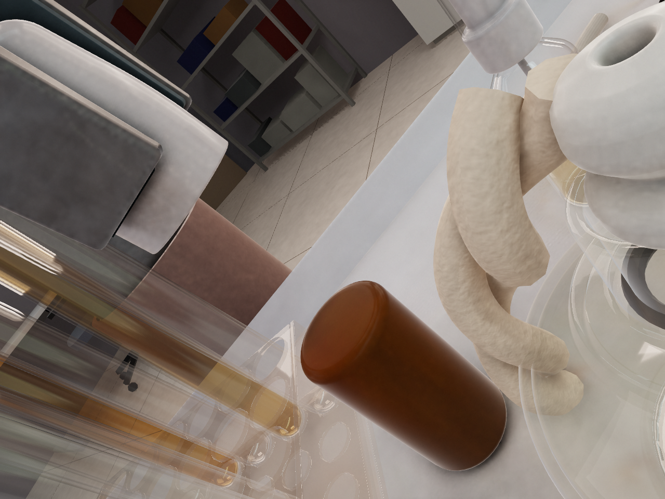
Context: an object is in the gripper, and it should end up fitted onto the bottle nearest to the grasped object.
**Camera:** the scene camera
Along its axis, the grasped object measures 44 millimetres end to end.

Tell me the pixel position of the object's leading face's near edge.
[197, 201]
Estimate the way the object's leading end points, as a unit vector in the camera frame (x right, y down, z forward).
[0.77, 0.51, 0.38]
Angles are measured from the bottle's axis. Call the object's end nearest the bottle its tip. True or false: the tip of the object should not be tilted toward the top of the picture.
True
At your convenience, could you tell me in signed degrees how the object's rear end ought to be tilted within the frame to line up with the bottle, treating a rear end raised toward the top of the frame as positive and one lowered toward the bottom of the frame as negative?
+6°
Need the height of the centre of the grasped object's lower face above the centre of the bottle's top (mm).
50.2 mm
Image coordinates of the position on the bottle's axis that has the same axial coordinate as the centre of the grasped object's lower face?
[181, 208]
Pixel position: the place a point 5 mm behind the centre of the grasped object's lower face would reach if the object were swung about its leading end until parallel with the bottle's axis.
[172, 182]
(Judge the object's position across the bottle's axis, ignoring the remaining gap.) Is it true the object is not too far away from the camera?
Yes
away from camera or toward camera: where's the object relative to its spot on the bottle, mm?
toward camera, 1.4 mm
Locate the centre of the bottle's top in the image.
[336, 325]
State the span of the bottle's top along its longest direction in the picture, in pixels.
113 px
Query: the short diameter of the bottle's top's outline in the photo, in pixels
58 px
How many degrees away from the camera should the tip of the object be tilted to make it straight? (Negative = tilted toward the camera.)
3°
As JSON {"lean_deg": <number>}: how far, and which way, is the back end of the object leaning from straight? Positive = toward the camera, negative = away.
{"lean_deg": -3}
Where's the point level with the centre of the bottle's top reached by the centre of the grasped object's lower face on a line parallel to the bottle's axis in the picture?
[346, 317]
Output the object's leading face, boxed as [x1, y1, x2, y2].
[153, 141, 229, 255]
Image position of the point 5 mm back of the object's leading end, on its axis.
[170, 184]
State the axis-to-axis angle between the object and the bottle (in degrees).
6 degrees
